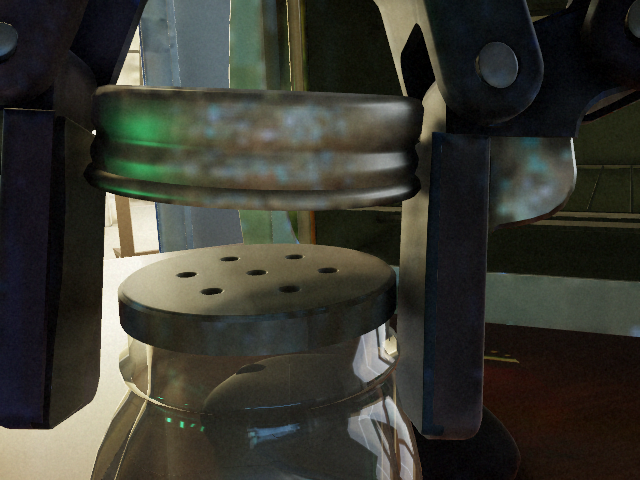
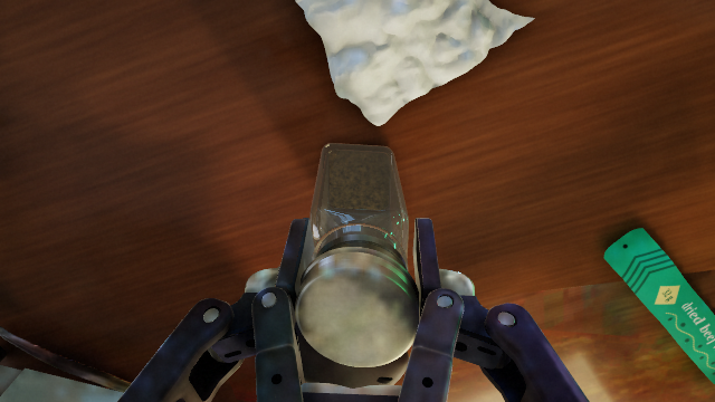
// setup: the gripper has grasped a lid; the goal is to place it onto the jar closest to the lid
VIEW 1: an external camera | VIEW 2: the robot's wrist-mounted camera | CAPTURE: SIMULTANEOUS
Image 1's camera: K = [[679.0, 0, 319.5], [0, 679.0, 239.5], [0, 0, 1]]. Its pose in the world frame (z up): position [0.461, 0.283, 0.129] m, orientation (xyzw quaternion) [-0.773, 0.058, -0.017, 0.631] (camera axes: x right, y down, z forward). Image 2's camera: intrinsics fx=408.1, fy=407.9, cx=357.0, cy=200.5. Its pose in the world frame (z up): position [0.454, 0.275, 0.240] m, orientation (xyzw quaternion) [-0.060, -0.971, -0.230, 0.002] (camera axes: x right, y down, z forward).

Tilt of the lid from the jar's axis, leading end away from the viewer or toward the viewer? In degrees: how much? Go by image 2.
away, 1 degree
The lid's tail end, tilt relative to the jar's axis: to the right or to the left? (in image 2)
left
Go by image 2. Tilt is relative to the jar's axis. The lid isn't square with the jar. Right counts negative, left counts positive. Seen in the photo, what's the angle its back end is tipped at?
5°
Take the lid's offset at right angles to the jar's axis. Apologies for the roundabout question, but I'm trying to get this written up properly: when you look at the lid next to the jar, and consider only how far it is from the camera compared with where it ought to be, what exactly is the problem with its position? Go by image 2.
It's too close to the camera
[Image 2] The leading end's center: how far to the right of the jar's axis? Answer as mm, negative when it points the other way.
-0.5
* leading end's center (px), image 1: (253, 180)
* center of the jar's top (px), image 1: (258, 271)
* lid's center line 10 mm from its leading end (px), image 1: (254, 106)
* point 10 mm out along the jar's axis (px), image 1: (253, 205)
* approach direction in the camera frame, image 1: [0.05, 0.98, 0.20]
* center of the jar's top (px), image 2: (360, 285)
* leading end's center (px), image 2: (359, 299)
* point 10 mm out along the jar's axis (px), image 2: (361, 301)
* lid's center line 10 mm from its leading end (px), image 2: (358, 317)
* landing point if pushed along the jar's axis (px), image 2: (358, 276)
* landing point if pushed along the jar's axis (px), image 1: (260, 279)
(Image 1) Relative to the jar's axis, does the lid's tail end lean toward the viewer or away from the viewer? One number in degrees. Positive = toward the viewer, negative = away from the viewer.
+1
